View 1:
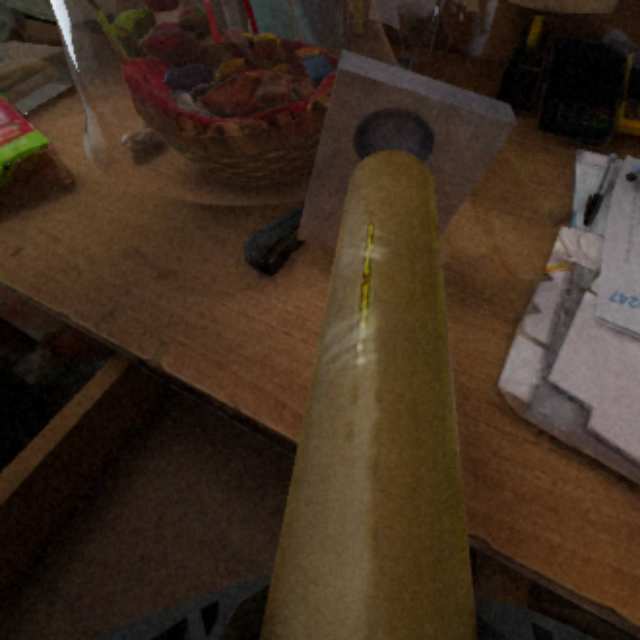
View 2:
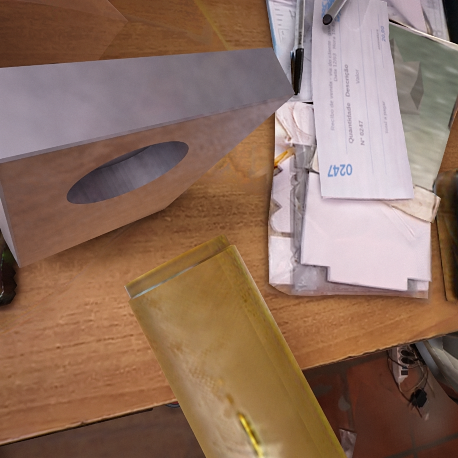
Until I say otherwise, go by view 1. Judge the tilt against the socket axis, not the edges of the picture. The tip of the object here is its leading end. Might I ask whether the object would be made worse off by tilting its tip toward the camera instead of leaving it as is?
No
